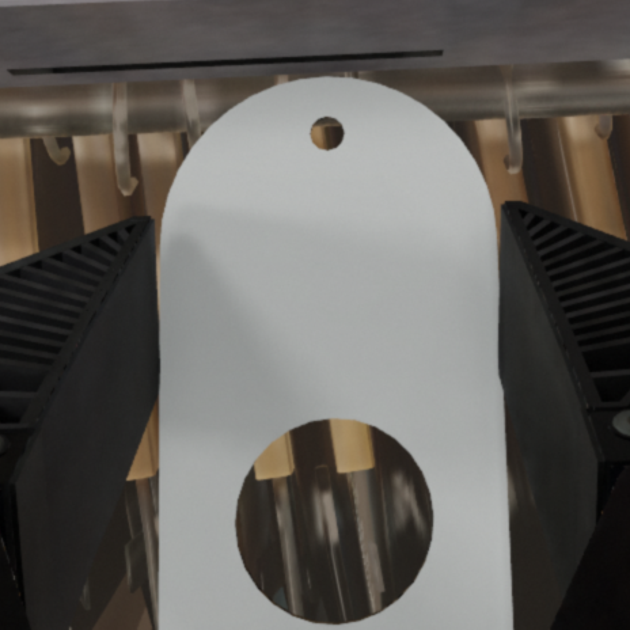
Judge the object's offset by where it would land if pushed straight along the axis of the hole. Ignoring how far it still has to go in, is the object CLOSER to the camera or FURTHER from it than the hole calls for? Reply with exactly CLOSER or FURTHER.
FURTHER
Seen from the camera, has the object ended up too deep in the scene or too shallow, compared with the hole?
Too deep
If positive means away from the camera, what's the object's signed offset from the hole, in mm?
+5.0 mm
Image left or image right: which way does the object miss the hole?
Image right
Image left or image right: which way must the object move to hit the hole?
Image left
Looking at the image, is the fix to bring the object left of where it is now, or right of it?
The fix is to bring it left.
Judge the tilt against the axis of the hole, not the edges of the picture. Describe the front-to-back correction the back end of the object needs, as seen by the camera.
Leaning toward the camera
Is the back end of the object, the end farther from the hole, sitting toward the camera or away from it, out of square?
Away from it
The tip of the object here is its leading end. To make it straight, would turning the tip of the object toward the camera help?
No
